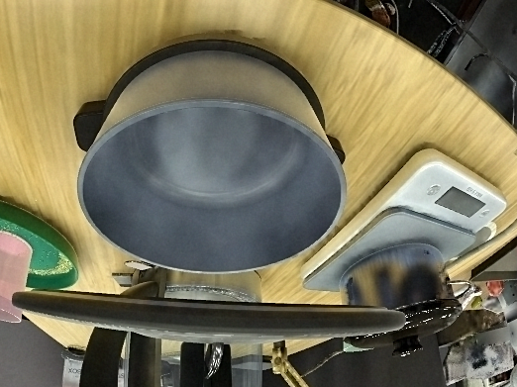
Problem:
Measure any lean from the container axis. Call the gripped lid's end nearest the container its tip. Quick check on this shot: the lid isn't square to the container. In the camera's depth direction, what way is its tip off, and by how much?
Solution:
Toward the camera, 15°

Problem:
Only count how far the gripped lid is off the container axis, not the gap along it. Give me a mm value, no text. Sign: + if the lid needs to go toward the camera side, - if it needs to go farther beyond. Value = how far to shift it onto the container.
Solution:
-15

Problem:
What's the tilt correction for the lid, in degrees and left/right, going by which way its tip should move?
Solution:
2° left

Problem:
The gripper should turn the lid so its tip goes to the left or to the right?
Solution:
So the tip goes to the left.

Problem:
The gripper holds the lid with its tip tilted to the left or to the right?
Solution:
The tip is tilted to the right.
